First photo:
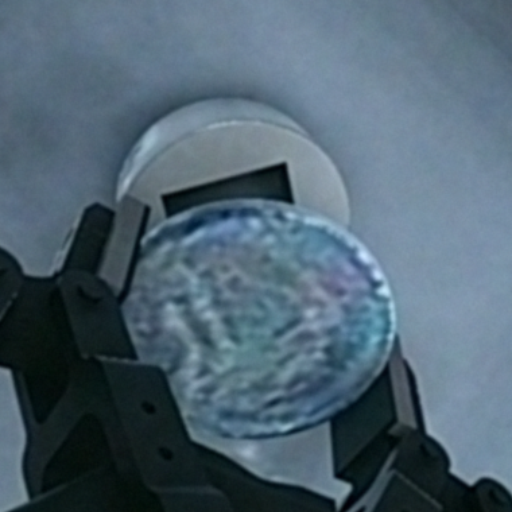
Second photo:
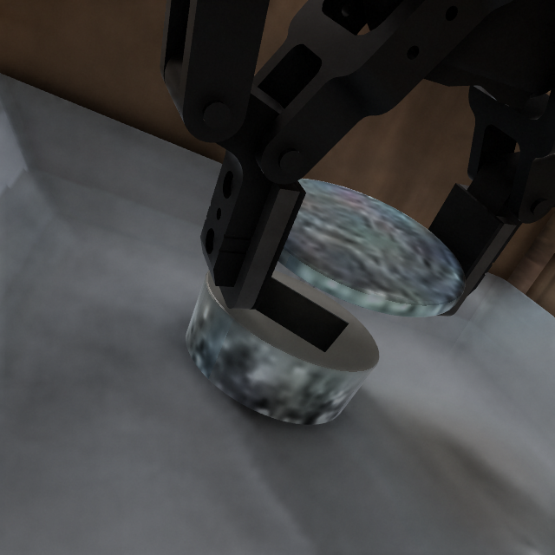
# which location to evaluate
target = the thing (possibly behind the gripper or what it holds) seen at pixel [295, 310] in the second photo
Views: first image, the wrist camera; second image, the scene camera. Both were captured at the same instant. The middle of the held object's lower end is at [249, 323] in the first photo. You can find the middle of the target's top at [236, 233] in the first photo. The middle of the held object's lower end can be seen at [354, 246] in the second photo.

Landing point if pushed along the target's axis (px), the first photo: [226, 262]
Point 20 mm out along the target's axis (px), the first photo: [254, 274]
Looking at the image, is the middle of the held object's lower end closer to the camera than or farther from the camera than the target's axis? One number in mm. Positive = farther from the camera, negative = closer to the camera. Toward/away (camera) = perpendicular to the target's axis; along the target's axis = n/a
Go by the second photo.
-5
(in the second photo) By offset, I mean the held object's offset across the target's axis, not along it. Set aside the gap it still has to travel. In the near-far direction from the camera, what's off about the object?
It's too near the camera.
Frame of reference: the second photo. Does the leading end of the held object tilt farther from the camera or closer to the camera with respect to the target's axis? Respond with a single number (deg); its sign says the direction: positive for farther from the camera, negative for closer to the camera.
12
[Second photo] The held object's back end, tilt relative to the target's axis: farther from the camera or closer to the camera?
Closer
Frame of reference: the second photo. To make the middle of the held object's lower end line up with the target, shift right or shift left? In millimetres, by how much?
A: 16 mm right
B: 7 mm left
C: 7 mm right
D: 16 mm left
B
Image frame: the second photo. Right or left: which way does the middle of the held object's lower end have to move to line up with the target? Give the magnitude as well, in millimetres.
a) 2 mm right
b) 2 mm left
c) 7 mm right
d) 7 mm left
d
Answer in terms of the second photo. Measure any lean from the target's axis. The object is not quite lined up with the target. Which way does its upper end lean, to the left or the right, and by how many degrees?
To the left, 3°
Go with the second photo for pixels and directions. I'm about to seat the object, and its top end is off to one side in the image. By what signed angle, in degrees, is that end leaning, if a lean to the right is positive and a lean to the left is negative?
-3°
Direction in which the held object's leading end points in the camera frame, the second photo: [-0.32, 0.80, 0.51]
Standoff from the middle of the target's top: 28 mm
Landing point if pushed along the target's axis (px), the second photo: [311, 325]
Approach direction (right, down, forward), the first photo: [-0.20, -0.28, 0.94]
